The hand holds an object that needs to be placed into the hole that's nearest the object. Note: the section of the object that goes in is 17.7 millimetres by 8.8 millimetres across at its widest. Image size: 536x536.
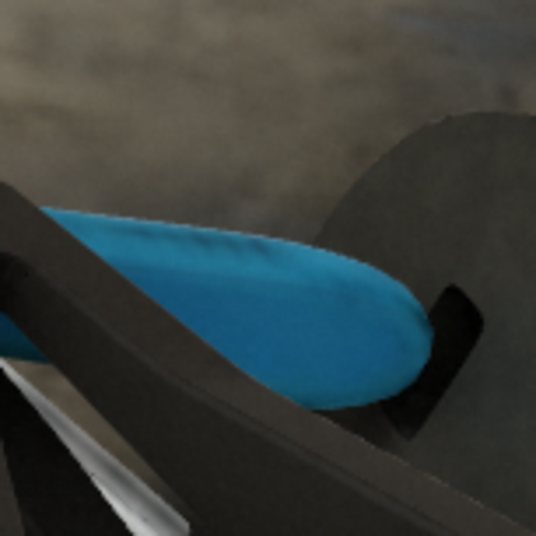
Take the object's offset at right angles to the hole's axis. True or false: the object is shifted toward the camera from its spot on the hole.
False
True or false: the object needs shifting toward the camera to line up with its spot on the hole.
True
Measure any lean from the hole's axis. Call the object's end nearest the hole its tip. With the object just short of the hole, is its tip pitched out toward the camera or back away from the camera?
Back away from the camera
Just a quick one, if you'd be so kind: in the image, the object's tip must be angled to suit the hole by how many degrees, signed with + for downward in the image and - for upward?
+6°
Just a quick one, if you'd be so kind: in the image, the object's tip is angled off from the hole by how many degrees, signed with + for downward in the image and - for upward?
-6°
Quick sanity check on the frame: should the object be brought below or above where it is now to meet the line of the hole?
Below
